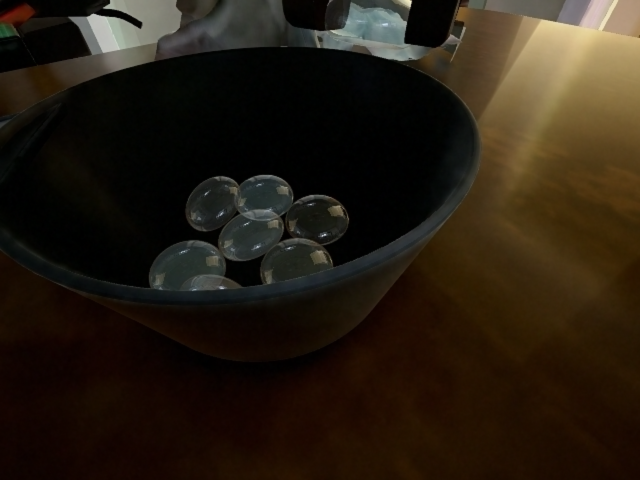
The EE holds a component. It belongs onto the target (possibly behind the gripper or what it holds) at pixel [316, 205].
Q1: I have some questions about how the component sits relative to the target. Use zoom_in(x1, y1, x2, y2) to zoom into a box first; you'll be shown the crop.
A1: zoom_in(220, 0, 520, 300)
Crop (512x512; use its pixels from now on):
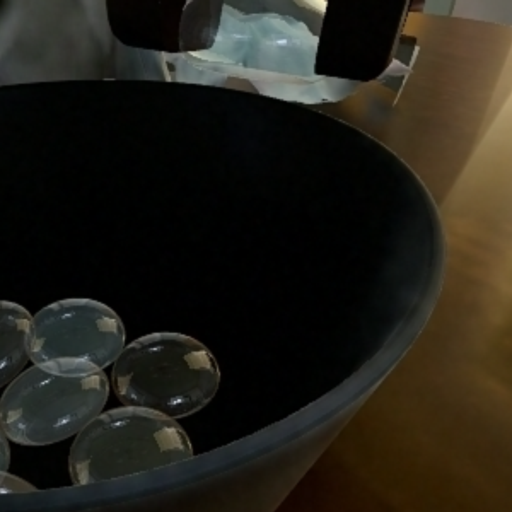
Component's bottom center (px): [253, 73]
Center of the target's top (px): [164, 350]
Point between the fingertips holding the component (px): [256, 51]
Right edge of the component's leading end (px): [329, 84]
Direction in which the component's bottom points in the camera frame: [-0.11, 0.79, 0.60]
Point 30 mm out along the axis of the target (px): [160, 173]
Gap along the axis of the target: 41.0 mm
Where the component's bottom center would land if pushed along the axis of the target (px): [229, 346]
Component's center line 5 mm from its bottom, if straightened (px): [257, 21]
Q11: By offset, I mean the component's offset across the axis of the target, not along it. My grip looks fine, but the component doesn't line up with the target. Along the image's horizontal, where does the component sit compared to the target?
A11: To the right of it.
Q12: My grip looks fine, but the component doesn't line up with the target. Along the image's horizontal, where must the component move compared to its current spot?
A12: To the left of it.
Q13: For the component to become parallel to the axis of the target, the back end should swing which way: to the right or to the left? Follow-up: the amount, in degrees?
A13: 6.6 deg left
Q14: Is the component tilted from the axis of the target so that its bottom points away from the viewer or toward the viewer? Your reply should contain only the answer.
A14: Toward
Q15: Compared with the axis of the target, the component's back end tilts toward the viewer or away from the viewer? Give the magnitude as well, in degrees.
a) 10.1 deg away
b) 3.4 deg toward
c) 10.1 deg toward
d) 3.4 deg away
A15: a
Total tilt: 12.0 deg
